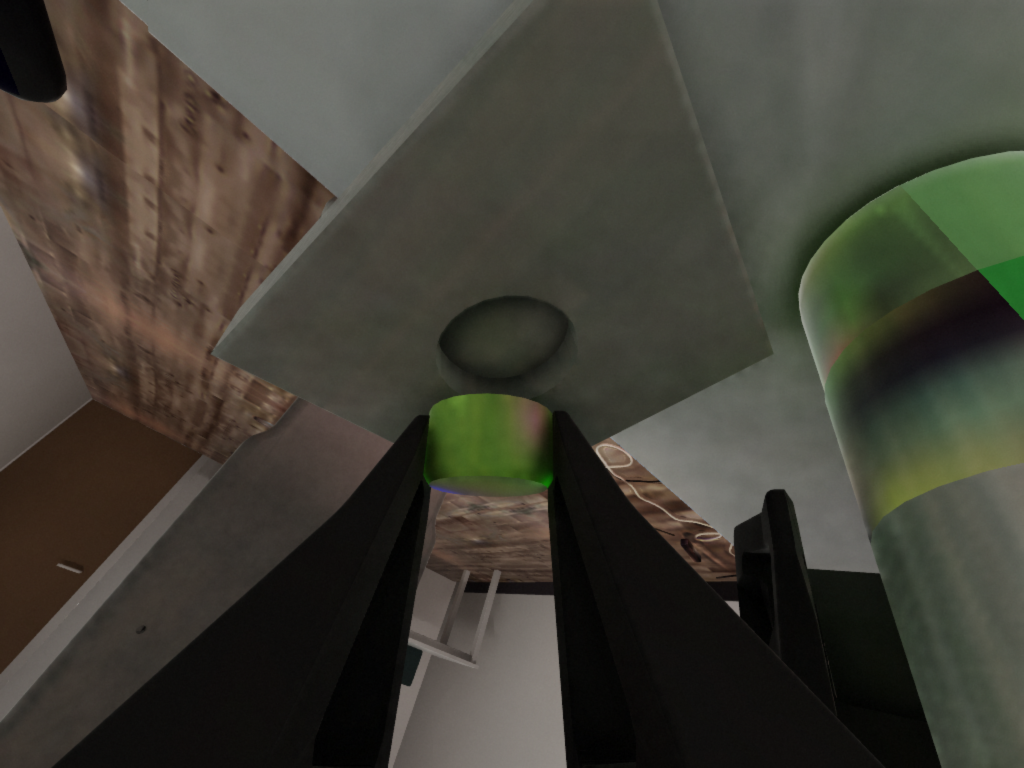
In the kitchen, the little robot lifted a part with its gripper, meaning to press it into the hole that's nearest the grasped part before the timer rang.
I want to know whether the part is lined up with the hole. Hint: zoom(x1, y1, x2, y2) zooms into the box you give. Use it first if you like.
zoom(310, 260, 670, 620)
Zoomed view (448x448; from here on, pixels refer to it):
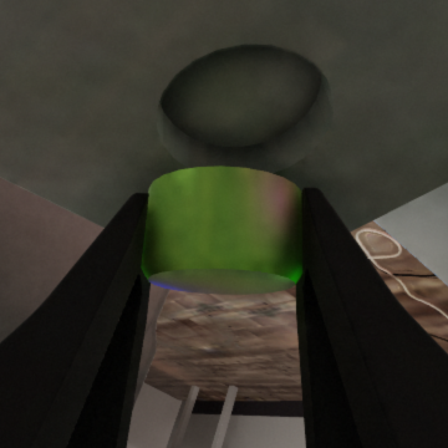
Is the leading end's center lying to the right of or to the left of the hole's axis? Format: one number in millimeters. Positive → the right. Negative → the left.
-6
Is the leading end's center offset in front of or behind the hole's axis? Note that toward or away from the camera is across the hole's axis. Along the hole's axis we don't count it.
behind
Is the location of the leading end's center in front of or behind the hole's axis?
behind
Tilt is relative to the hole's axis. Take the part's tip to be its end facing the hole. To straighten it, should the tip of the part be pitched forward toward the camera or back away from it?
The tip should be pitched back away from the camera.
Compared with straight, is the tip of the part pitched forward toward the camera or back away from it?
The tip is pitched forward toward the camera.
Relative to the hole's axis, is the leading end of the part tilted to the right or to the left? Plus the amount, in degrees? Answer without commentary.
10° right
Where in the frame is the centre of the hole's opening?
(246, 120)
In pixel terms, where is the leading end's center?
(226, 196)
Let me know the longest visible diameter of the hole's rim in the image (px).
180
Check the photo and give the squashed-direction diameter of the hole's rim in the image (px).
133
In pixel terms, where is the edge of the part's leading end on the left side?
(150, 195)
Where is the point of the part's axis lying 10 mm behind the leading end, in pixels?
(223, 245)
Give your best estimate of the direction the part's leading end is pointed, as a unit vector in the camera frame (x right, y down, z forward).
[0.02, -0.91, 0.42]
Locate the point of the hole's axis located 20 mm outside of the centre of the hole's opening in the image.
(261, 201)
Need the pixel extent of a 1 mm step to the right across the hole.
5.1
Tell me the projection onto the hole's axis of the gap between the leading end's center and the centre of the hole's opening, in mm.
8
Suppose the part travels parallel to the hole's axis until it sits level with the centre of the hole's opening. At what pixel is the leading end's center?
(222, 165)
